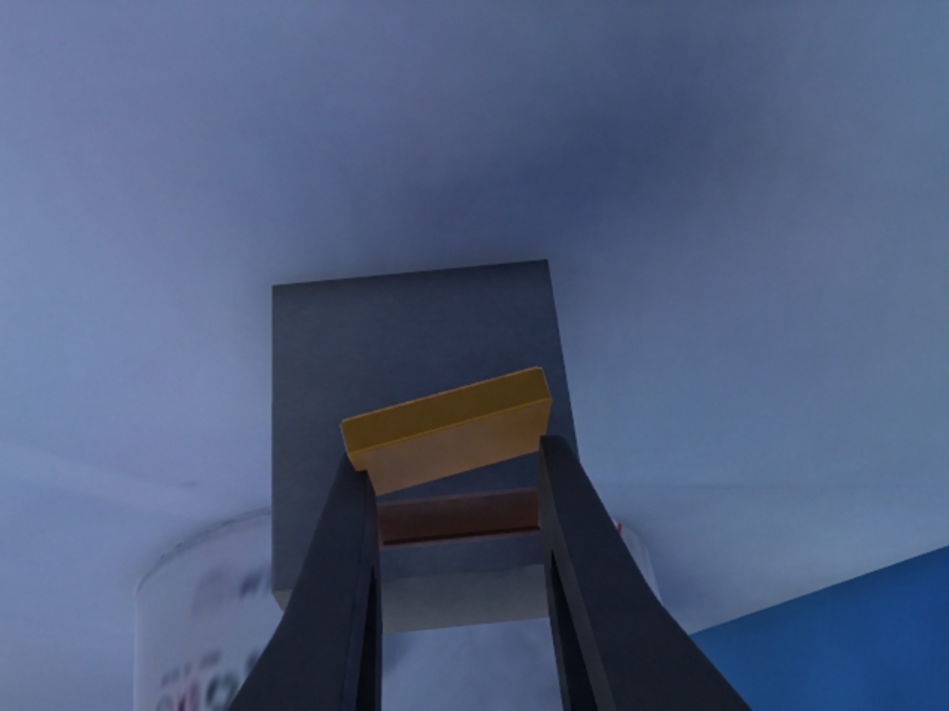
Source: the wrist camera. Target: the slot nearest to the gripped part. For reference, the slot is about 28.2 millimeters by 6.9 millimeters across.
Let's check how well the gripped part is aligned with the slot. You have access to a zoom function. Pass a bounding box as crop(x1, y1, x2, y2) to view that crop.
crop(300, 300, 650, 650)
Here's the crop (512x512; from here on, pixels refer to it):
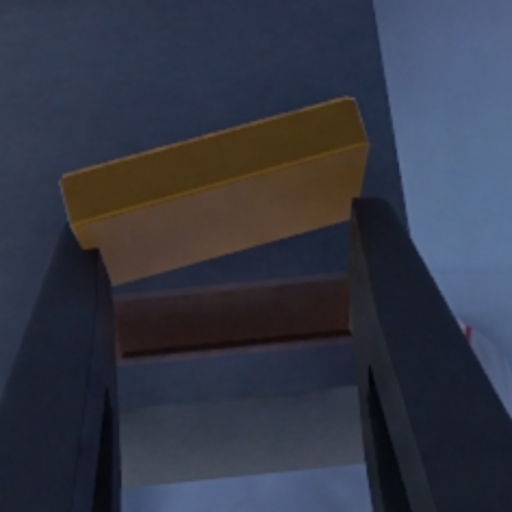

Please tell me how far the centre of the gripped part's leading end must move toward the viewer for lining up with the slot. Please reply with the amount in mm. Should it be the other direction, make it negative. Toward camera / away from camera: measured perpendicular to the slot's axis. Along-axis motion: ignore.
-0.4

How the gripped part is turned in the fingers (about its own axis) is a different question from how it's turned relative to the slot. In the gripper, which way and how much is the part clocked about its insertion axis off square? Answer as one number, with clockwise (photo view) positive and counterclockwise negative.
-11.6°

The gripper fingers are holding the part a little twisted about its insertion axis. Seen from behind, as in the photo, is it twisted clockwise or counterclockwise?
Counterclockwise

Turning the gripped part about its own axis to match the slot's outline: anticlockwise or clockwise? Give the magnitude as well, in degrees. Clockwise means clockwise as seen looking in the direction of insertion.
10.1 degrees clockwise

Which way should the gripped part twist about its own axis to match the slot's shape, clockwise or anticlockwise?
clockwise

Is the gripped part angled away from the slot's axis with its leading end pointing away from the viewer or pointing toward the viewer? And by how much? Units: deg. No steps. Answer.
11.7 degrees away
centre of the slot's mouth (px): [234, 318]
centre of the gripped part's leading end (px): [224, 231]
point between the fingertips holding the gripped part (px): [228, 241]
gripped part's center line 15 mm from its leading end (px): [219, 192]
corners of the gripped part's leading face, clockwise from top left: [91, 244], [343, 174], [357, 218], [103, 289]
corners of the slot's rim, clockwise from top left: [107, 302], [354, 277], [362, 334], [110, 360]
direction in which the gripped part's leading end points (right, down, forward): [0.01, 0.32, 0.95]
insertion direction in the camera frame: [0.03, 0.51, 0.86]
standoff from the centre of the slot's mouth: 23.9 mm
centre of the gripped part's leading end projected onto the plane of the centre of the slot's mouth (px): [234, 321]
